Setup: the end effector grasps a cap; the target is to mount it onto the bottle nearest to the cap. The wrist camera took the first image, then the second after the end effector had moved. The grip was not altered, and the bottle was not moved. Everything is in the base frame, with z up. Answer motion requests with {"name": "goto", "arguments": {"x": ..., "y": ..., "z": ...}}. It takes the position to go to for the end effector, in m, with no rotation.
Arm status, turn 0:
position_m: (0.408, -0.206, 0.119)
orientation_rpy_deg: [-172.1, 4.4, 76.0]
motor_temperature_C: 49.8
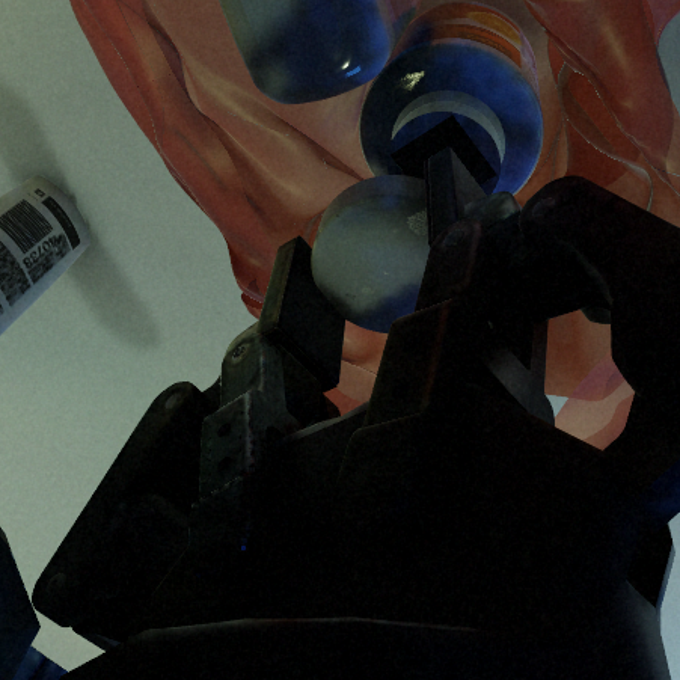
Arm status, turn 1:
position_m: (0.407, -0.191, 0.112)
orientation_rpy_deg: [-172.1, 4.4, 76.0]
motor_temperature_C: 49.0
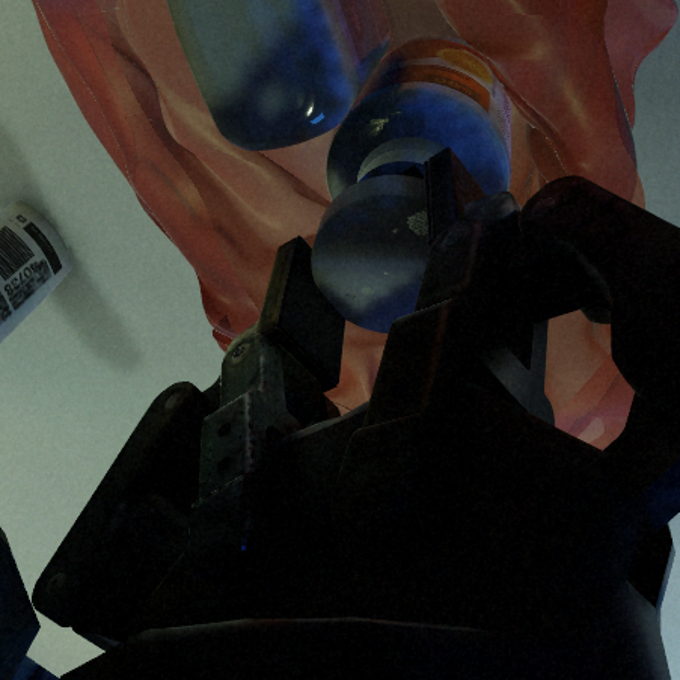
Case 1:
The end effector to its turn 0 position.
{"name": "goto", "arguments": {"x": 0.408, "y": -0.206, "z": 0.119}}
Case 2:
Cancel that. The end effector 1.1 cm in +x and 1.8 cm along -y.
{"name": "goto", "arguments": {"x": 0.418, "y": -0.209, "z": 0.112}}
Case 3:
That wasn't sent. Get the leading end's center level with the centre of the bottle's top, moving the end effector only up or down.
{"name": "goto", "arguments": {"x": 0.407, "y": -0.191, "z": 0.094}}
